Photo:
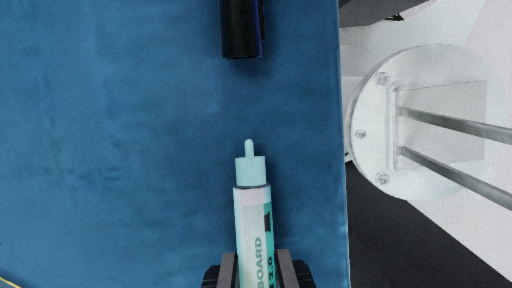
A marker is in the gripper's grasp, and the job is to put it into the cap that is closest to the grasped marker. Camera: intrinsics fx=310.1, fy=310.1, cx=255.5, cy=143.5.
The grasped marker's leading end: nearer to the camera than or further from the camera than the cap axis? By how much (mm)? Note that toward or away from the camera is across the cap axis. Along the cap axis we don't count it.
Hard to tell from this view: probably between 24.0 mm nearer and 5.0 mm further. A closer look or another angle would help.
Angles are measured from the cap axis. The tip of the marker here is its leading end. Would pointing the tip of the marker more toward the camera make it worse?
No
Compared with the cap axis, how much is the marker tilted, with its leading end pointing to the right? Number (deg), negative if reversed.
0
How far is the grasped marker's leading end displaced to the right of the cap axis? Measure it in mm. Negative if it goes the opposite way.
0.3
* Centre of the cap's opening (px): [241, 57]
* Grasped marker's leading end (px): [248, 139]
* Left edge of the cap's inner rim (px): [224, 58]
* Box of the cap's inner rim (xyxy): [224, 56, 258, 59]
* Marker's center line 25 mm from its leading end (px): [252, 197]
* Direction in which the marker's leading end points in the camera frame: [-0.06, -1.00, -0.01]
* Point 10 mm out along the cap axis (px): [243, 82]
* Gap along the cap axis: 33.5 mm
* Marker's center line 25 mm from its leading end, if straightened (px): [252, 194]
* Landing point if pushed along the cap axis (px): [242, 57]
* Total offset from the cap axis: 0.4 mm
